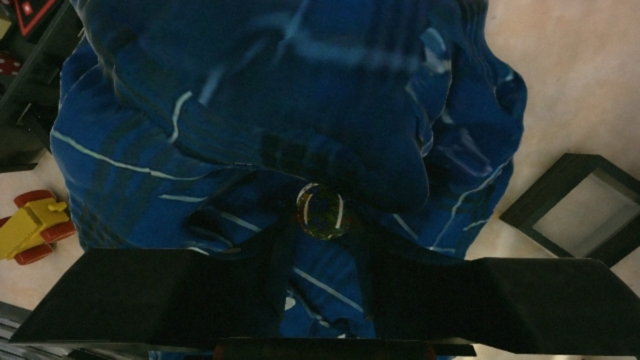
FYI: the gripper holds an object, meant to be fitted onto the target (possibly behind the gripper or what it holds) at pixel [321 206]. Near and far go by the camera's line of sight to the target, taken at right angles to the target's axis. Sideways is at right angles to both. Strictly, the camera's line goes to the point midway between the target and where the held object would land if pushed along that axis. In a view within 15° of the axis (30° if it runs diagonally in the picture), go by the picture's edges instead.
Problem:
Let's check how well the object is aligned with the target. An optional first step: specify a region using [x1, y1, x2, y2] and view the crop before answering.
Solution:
[290, 160, 410, 280]
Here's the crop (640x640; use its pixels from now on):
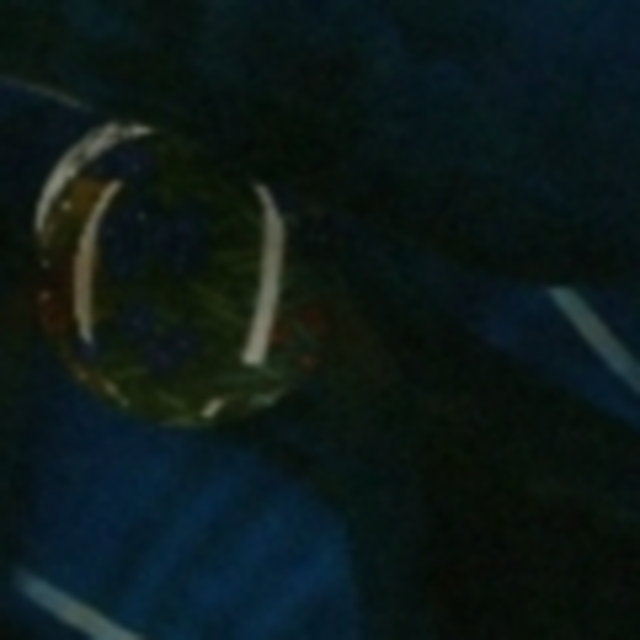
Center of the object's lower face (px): [187, 276]
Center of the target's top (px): [167, 246]
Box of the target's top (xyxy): [35, 113, 304, 373]
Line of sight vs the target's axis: 21°
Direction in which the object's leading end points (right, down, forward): [0.02, -0.20, 0.98]
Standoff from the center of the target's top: 12.7 mm
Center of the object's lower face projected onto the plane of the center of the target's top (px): [198, 247]

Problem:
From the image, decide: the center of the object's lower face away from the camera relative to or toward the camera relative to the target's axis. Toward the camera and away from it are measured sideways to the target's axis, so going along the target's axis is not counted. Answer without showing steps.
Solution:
Toward

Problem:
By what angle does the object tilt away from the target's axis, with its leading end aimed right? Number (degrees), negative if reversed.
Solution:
-7
